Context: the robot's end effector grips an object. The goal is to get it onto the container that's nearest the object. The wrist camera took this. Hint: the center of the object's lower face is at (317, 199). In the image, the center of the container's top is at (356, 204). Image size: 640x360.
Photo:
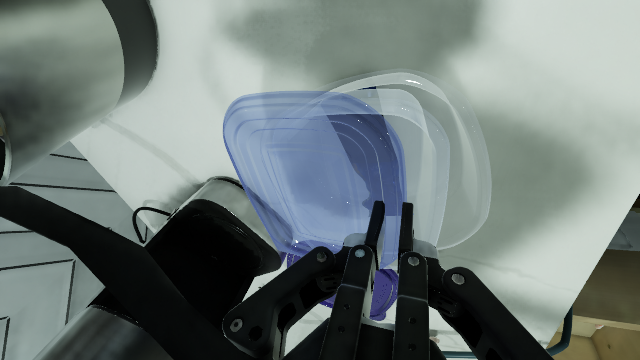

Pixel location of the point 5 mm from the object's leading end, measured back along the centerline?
(314, 204)
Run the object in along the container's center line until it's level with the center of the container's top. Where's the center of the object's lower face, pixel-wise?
(320, 192)
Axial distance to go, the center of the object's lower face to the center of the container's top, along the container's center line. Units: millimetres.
8.0 mm
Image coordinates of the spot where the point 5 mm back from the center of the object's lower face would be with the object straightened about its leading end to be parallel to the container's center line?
(315, 204)
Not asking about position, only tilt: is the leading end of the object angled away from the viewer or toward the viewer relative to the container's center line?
Toward
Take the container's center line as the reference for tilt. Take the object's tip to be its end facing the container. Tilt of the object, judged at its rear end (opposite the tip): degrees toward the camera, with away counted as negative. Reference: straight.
-5°
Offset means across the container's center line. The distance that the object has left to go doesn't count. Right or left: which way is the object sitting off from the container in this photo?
left
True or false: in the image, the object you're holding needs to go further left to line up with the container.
False
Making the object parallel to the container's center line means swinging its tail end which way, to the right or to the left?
Right
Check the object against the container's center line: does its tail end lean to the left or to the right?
Left
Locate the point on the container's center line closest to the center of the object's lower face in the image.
(354, 212)
